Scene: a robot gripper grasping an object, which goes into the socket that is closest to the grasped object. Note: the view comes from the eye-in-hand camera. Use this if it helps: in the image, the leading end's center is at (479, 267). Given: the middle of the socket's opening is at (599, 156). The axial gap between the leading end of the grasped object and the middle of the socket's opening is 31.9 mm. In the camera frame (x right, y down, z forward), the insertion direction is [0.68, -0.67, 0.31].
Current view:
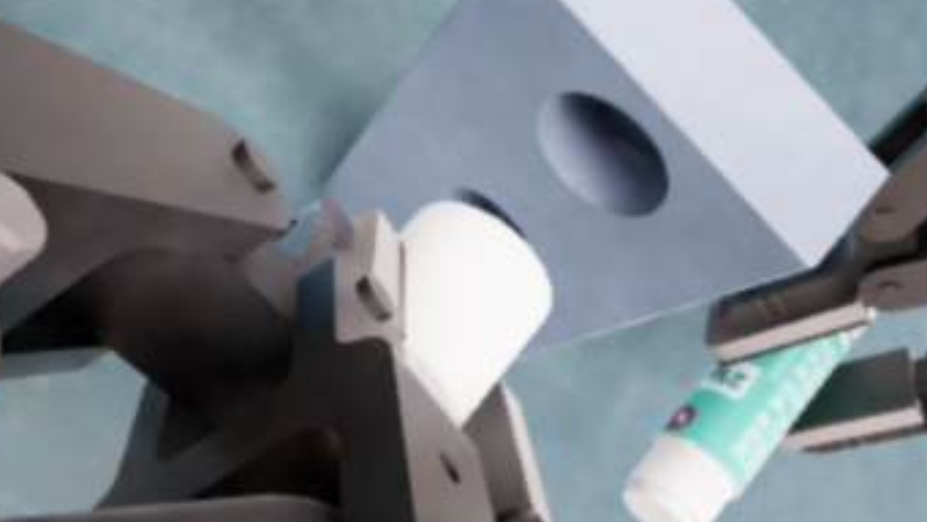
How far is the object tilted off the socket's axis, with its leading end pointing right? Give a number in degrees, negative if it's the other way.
-3

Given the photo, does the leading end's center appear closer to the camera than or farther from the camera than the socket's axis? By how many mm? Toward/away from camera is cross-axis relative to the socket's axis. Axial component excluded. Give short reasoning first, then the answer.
Leading end at (479, 267), socket at (599, 156)
Gap along the axis ≈ 31.9 mm
Pushed straight in, it lands at (603, 140)
Its miss has a component of 14.5 px closer to the camera
Scale that way ≈ 3.65 px/mm
Offset = 14.5 / 3.65 = 4.0 mm
Answer: closer, 4.0 mm

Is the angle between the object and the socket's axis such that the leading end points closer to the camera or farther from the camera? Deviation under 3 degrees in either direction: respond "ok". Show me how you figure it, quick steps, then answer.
Leading end at (479, 267)
10 mm back along its center line: (442, 310)
If it were straight, that would be at (436, 311)
The difference has a component of 4.1 px closer to the camera
At about 2.48 px/mm, that's 4.1 / 2.48 = 1.7 mm
Its rear end leans asin(1.7 / 10) = 10° that way, so its leading end points farther from the camera
Answer: farther

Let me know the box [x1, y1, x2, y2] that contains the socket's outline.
[537, 92, 668, 216]

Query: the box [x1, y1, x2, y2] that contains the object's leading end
[412, 201, 552, 329]

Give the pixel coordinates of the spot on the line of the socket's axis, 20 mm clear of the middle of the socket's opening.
(525, 233)

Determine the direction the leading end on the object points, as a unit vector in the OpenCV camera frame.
[0.60, -0.65, 0.46]

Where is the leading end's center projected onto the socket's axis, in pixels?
(479, 282)
